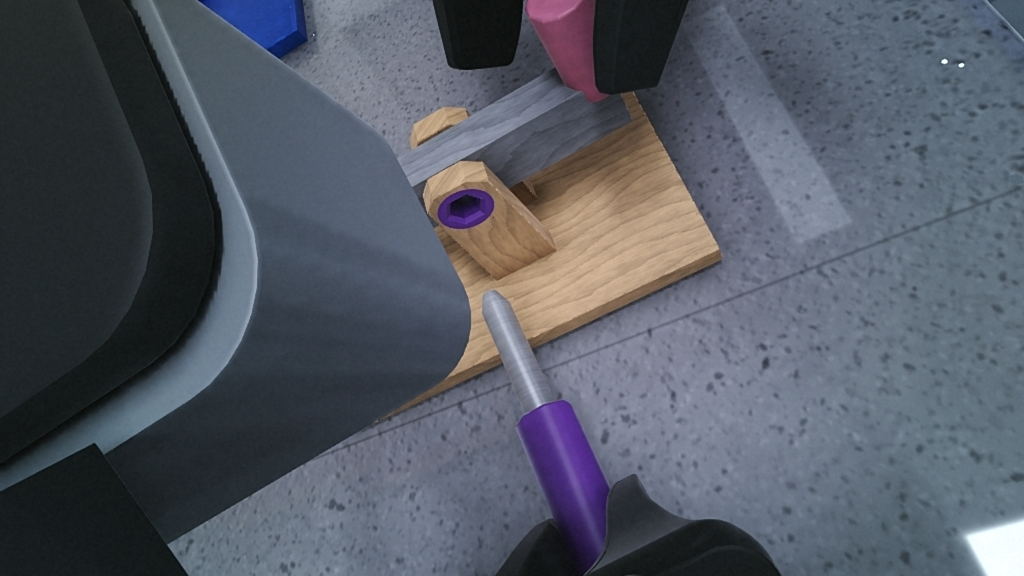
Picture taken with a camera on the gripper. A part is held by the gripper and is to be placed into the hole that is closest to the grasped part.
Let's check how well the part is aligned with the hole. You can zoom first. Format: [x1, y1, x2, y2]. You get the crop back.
[320, 100, 600, 380]
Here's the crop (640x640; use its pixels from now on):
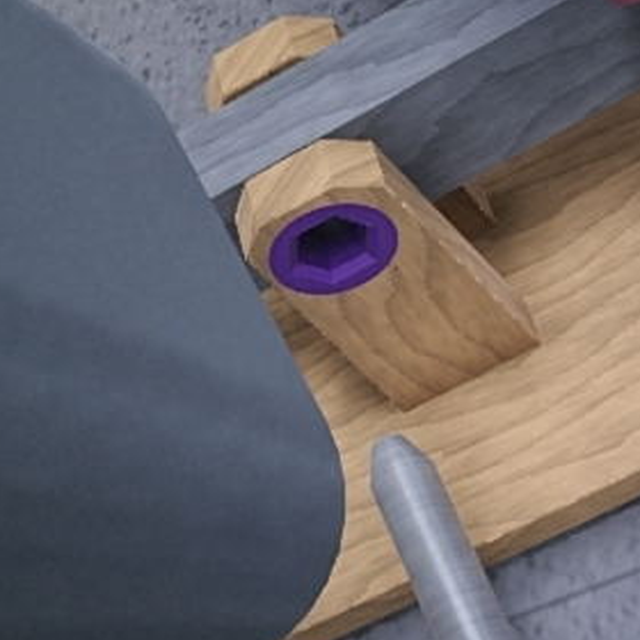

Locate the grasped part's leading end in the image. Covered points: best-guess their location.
[387, 442]

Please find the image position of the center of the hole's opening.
[334, 249]

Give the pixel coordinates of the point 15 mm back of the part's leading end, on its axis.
[435, 550]

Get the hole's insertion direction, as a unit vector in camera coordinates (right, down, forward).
[-0.25, -0.80, 0.55]

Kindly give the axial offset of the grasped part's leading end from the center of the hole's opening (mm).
31

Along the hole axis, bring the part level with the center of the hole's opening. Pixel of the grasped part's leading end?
[331, 250]

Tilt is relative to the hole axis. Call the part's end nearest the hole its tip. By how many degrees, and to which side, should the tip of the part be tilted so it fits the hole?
7.0° to the right

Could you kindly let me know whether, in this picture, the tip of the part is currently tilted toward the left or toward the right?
The tip is tilted toward the left.

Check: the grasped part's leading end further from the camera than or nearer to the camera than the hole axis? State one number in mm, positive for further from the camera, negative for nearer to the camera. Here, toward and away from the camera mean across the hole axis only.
0

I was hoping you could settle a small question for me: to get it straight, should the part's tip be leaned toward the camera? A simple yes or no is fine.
No
